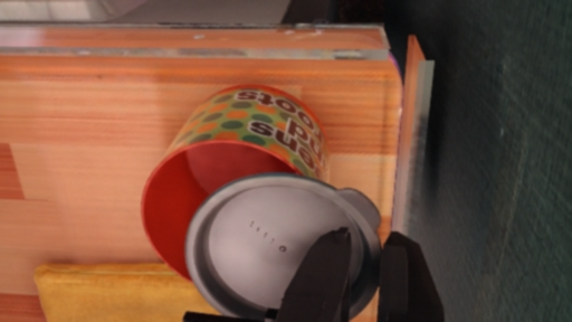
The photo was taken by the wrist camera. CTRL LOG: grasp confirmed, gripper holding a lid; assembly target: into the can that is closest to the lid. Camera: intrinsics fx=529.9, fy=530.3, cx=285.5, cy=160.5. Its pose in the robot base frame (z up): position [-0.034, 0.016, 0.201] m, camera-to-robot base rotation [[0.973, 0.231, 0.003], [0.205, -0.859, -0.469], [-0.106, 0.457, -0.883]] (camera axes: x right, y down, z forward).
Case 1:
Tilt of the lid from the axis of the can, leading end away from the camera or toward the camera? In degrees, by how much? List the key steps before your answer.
Leading end at (284, 251)
10 mm back along its center line: (280, 269)
If it were straight, that would be at (280, 269)
The difference has a component of 0.2 px toward the camera
At about 2.43 px/mm, that's 0.2 / 2.43 = 0.1 mm
Its tail end leans asin(0.1 / 10) = 1° that way, so its leading end points away from the camera
Answer: Away, 1°
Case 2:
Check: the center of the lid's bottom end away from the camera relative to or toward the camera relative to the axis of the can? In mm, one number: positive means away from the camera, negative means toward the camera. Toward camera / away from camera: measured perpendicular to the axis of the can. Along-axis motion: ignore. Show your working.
Leading end at (284, 251), can at (231, 224)
Gap along the axis ≈ 1.4 mm
Pushed straight in, it lands at (284, 248)
Its miss has a component of 10.2 px away from the camera
Scale that way ≈ 2.37 px/mm
Offset = 10.2 / 2.37 = 4.3 mm
Answer: 4.3
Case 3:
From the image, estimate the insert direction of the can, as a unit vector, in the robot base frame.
[0.00, 0.00, -1.00]
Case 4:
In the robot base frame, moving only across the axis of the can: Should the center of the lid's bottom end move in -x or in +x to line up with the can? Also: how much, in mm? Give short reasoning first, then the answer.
Move right ≈ -19.6 mm, along [1.00, -0.02, 0.00]
Move away from the camera ≈ -4.3 mm, along [-0.02, -1.00, 0.00]
x: -19.6 × 1.0 + -4.3 × -0.02 = -19.5 mm
Answer: -x, 19.5 mm
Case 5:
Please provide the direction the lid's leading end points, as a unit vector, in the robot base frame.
[0.00, -0.01, -1.00]
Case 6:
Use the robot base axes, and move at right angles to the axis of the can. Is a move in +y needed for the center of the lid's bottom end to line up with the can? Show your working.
Move right ≈ -19.6 mm, along [1.00, -0.02, 0.00]
Move away from the camera ≈ -4.3 mm, along [-0.02, -1.00, 0.00]
y: -19.6 × -0.02 + -4.3 × -1.0 = 4.7 mm
Answer: Yes
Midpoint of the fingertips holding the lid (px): (367, 259)
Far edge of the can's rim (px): (216, 291)
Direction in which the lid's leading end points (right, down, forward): [0.11, -0.45, 0.89]
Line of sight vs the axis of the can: 36°
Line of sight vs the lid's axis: 37°
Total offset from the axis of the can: 20.1 mm
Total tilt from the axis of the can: 1°
